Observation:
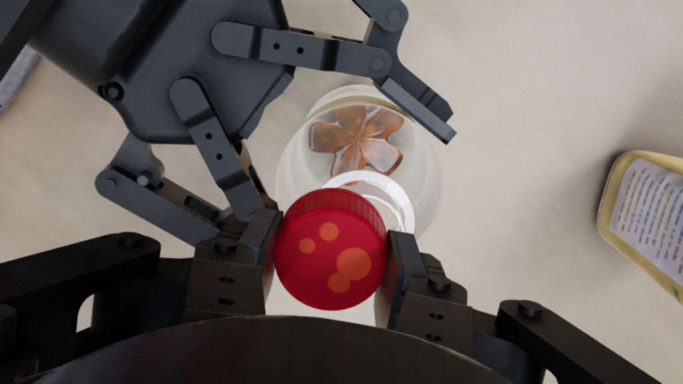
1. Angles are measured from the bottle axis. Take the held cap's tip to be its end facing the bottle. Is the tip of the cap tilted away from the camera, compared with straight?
No

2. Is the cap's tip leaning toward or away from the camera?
It's leaning toward the camera.

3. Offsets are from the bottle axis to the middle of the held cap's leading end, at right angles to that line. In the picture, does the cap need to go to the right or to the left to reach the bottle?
It needs to go to the right.
